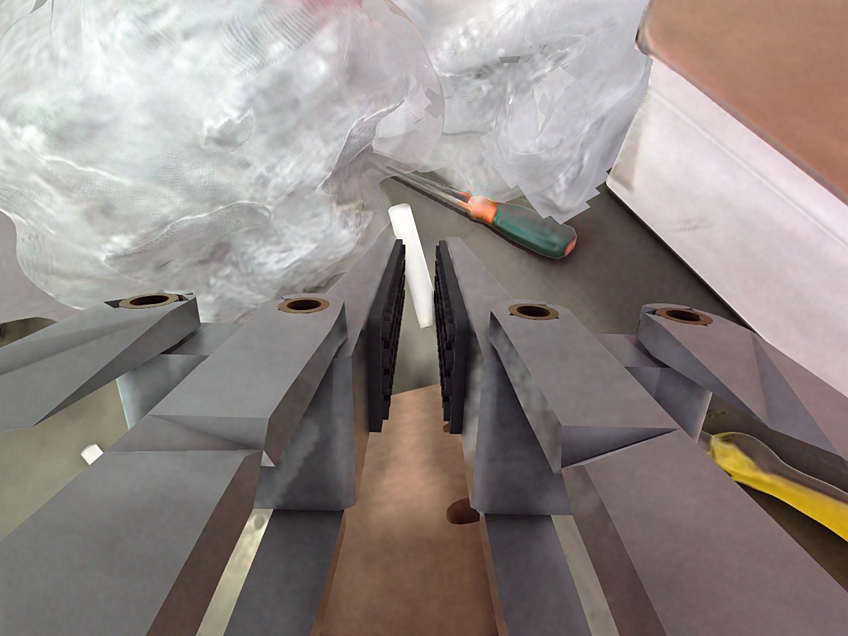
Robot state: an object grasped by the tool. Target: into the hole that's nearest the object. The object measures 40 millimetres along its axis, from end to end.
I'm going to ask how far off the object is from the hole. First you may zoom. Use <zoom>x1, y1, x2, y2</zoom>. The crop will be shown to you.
<zoom>290, 160, 610, 480</zoom>
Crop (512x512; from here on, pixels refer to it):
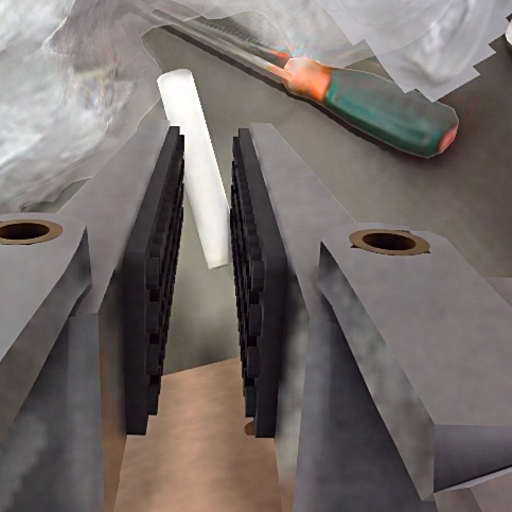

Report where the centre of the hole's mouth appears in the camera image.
(268, 424)

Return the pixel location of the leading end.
(226, 265)

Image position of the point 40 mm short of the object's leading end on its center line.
(174, 77)

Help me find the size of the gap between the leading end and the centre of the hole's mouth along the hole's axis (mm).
35.4 mm

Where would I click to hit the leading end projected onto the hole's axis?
(226, 263)

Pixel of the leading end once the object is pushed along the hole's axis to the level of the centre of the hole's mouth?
(269, 431)

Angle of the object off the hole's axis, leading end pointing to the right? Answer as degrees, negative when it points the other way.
1

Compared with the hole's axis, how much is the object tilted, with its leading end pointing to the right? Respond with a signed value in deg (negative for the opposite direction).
1

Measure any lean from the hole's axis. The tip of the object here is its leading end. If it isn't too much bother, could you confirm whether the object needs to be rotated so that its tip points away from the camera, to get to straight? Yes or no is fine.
Yes

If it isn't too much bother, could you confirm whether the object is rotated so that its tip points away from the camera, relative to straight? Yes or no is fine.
No

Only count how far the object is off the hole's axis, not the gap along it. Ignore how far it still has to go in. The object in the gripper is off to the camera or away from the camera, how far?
To the camera, 3.8 mm.

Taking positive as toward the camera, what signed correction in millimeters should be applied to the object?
-3.8 mm
